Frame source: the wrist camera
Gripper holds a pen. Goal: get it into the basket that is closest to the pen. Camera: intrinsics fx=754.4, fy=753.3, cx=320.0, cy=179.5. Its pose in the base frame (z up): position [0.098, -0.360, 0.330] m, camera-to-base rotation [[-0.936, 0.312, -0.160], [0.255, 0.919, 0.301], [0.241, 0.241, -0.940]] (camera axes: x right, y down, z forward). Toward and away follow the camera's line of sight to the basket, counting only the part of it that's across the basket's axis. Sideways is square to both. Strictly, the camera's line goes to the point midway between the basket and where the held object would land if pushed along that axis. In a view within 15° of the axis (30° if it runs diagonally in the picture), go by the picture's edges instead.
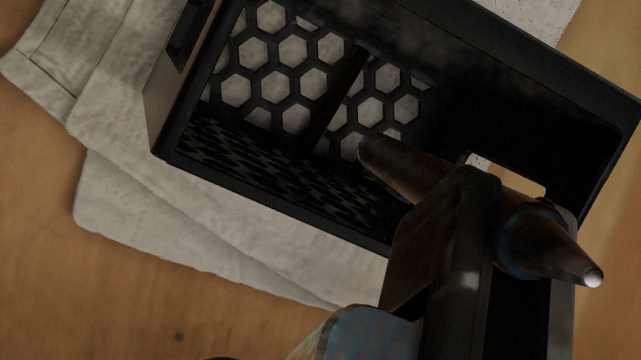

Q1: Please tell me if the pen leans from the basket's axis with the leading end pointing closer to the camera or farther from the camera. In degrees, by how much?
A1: 9.6° farther

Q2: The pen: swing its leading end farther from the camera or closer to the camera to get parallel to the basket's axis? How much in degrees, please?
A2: 9.6° closer

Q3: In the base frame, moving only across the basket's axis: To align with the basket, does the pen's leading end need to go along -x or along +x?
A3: -x

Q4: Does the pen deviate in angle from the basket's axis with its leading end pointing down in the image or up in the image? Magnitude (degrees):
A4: 1.2° down

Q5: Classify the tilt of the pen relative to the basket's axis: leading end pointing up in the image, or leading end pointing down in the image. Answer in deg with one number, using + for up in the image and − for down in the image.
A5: -1.2

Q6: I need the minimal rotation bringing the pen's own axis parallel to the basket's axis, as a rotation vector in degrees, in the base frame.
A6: [-8, -6, 0]

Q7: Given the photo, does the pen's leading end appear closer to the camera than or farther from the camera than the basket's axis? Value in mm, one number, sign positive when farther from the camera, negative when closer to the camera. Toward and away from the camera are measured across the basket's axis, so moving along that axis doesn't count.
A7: -12.6

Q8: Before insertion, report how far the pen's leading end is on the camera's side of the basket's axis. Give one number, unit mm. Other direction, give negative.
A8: +12.6

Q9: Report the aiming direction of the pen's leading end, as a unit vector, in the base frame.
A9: [-0.10, 0.14, -0.99]

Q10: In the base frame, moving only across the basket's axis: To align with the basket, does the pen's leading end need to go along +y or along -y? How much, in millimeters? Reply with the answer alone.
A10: 3.4 mm +y

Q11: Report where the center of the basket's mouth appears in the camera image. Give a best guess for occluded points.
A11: [416, 140]

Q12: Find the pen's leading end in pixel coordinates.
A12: [374, 150]

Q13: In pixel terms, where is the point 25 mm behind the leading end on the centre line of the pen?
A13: [392, 161]

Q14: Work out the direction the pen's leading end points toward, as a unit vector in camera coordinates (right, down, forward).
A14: [-0.11, -0.14, 0.98]

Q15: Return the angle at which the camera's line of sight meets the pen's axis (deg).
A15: 12.1

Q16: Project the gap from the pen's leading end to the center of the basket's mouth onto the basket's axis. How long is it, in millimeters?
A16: 7.1 mm

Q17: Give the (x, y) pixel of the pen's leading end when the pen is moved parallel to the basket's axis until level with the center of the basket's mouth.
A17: [366, 145]

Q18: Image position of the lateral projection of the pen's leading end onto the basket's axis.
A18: [425, 145]

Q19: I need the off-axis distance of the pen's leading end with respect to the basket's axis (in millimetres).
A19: 15.2
